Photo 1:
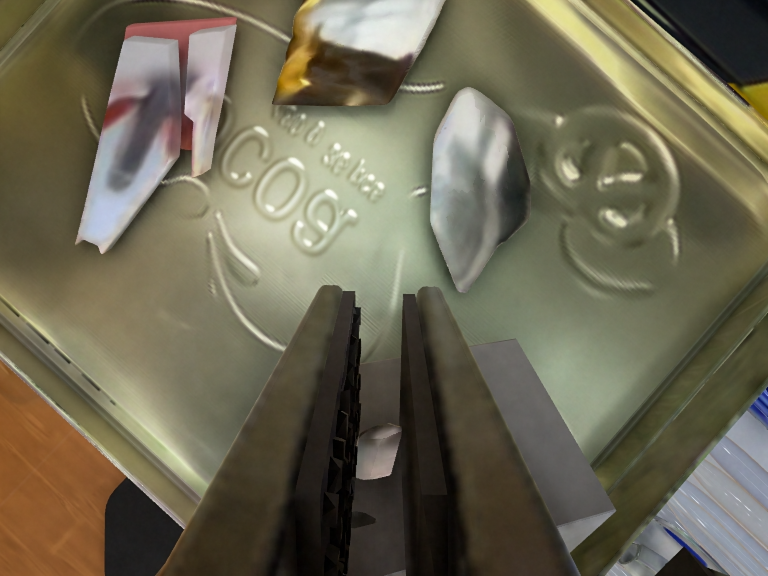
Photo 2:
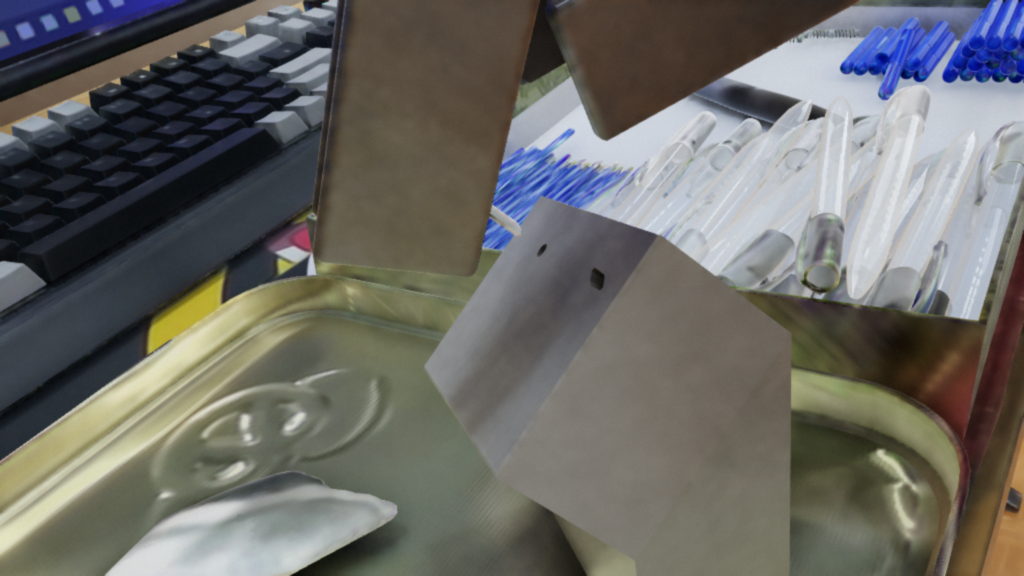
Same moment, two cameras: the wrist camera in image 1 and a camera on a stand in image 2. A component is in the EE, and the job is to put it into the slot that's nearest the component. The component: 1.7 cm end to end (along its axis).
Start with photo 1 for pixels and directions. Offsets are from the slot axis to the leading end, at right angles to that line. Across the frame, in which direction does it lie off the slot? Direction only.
right
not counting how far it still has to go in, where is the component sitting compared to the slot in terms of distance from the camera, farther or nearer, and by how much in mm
farther, 1.5 mm
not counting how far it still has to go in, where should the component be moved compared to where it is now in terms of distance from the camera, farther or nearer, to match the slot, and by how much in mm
nearer, 1.5 mm
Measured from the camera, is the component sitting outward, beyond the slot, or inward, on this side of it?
Outward
